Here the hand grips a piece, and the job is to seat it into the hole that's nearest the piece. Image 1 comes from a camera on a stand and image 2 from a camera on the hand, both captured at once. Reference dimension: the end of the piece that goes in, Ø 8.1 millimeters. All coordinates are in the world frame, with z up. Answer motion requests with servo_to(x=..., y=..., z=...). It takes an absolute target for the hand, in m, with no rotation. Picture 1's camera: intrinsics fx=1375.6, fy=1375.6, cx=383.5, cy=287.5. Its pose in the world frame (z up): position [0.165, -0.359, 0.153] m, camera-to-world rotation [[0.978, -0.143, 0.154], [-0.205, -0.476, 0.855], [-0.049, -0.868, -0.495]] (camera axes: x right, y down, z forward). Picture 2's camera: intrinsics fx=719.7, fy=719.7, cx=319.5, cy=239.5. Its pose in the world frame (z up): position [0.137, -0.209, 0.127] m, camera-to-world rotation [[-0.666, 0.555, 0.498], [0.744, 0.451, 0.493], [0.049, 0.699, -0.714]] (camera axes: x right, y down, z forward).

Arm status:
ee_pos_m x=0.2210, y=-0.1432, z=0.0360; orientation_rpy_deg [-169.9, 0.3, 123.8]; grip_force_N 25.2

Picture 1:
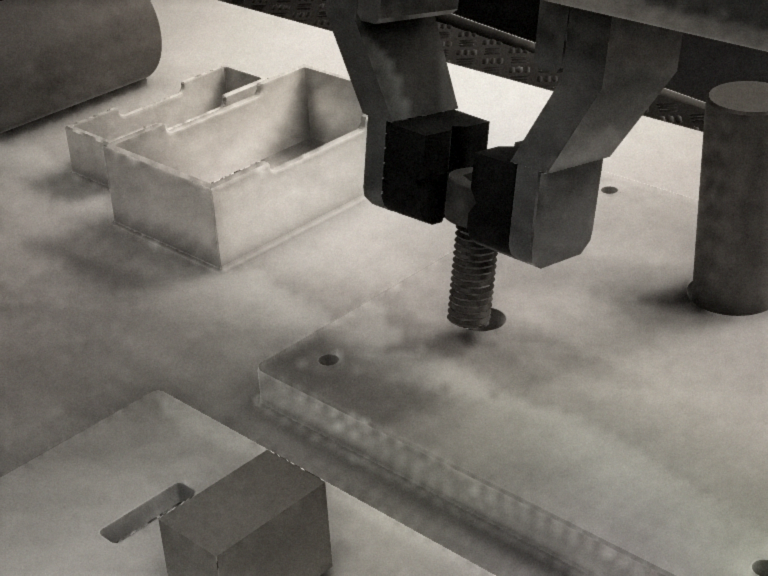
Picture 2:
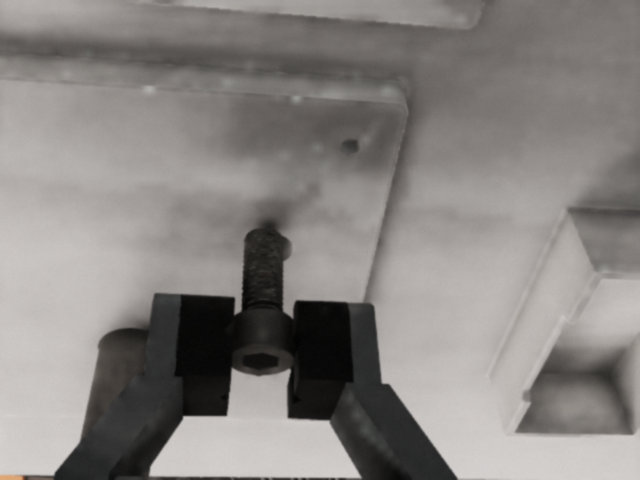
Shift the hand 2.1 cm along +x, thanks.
servo_to(x=0.2420, y=-0.1432, z=0.0360)
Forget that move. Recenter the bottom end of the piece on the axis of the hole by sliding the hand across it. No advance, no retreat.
servo_to(x=0.2253, y=-0.1374, z=0.0360)
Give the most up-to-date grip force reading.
25.2 N
